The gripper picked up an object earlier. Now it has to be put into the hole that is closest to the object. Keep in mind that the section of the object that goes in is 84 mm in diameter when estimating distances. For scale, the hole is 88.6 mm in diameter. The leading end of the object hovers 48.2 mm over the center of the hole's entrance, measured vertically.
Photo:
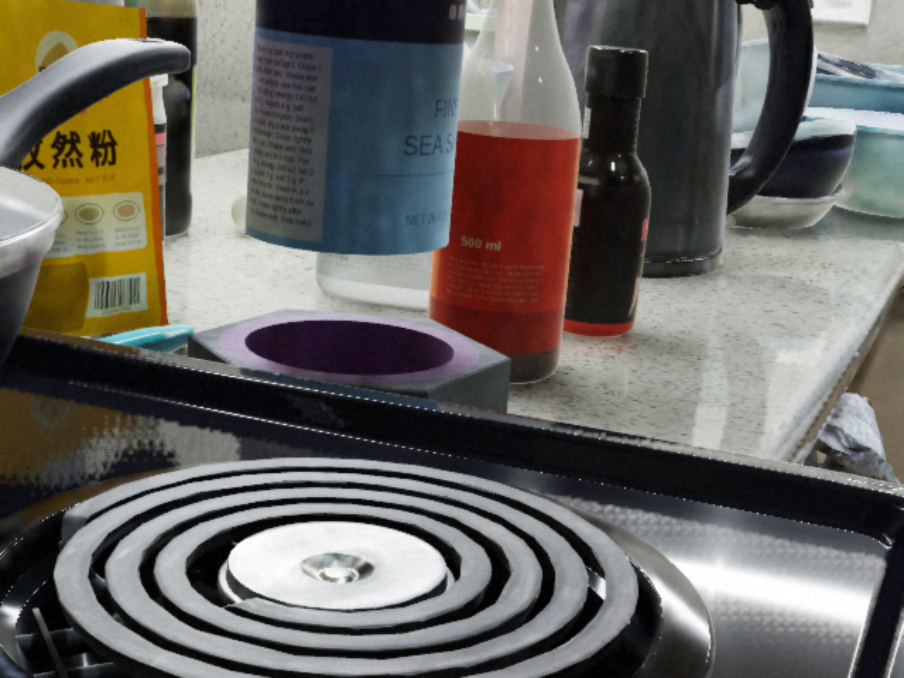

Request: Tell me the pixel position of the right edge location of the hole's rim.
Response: (454, 352)

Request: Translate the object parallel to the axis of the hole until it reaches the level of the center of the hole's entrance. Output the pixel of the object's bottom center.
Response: (340, 347)

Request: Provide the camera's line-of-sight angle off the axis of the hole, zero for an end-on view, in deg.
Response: 75°

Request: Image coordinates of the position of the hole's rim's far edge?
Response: (351, 320)

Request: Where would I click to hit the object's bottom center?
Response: (347, 235)

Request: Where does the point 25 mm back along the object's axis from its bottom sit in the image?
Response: (350, 174)

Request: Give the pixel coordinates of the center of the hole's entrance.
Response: (350, 345)

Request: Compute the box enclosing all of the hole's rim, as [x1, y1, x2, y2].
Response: [244, 320, 454, 375]

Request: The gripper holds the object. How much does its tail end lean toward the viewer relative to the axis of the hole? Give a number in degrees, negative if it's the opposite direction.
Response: -1

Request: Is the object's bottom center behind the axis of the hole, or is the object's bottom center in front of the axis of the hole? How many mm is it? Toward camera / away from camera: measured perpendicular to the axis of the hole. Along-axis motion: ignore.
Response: Hard to tell from this view: probably between 9.0 mm in front and 2.0 mm behind. A closer look or another angle would help.

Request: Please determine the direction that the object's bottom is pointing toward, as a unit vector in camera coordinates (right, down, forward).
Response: [-0.07, 0.97, 0.24]
